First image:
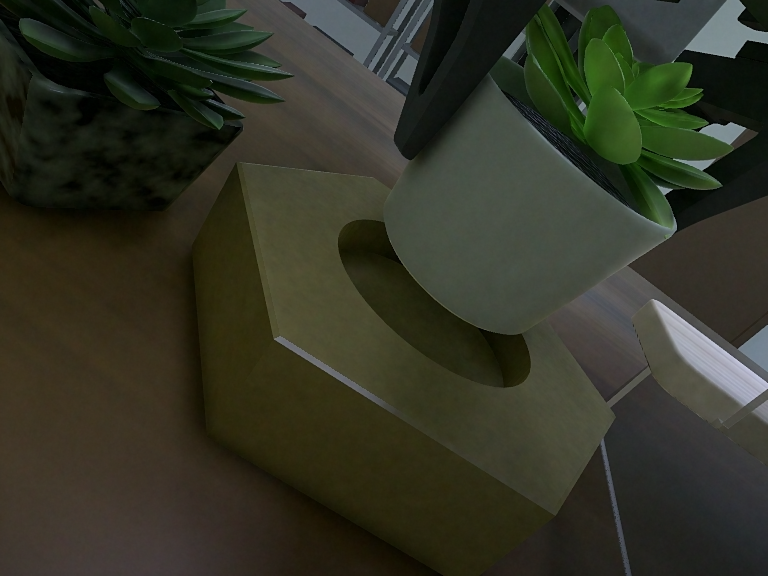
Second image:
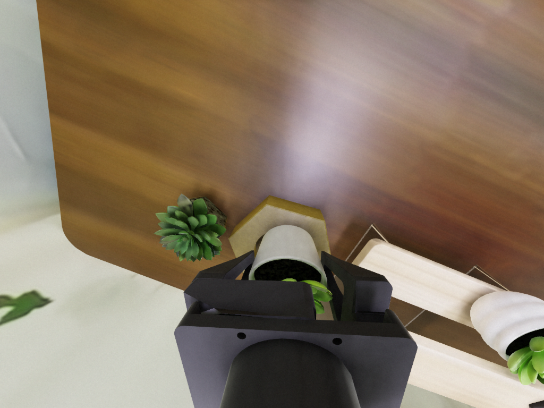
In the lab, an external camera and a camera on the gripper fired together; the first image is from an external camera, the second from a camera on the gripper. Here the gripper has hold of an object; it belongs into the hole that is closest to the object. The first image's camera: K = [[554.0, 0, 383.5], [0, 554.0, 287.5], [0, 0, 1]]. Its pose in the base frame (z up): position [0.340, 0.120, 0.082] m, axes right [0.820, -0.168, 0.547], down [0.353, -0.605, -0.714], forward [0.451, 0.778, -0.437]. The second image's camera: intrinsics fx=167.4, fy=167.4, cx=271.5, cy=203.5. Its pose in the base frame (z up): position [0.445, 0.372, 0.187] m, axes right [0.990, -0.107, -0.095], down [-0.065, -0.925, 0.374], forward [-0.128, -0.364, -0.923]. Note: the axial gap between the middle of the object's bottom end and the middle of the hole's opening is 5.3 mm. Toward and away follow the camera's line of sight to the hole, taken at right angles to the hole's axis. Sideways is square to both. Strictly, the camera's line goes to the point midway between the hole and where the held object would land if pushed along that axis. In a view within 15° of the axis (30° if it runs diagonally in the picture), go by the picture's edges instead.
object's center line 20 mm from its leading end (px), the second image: (287, 258)
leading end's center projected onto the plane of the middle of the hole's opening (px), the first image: (448, 273)
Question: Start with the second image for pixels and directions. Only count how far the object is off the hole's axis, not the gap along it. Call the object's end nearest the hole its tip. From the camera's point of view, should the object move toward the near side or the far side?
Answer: Toward the far side.
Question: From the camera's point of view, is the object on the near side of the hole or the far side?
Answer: The near side.
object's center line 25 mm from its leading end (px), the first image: (512, 204)
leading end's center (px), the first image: (458, 261)
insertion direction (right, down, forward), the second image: [0.09, -0.37, 0.92]
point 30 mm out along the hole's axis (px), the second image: (279, 272)
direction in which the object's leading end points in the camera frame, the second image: [0.09, -0.49, 0.87]
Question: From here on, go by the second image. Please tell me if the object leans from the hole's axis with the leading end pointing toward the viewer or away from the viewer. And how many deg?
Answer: 8 degrees toward
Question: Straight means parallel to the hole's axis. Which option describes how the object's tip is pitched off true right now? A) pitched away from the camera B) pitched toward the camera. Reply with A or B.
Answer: B
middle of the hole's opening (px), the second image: (280, 253)
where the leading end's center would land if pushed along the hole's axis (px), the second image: (287, 242)
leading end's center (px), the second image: (287, 244)
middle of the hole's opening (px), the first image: (438, 295)
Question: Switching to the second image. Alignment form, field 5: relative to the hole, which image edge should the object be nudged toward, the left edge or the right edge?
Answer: Left edge
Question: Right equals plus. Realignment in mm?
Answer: -7.2 mm
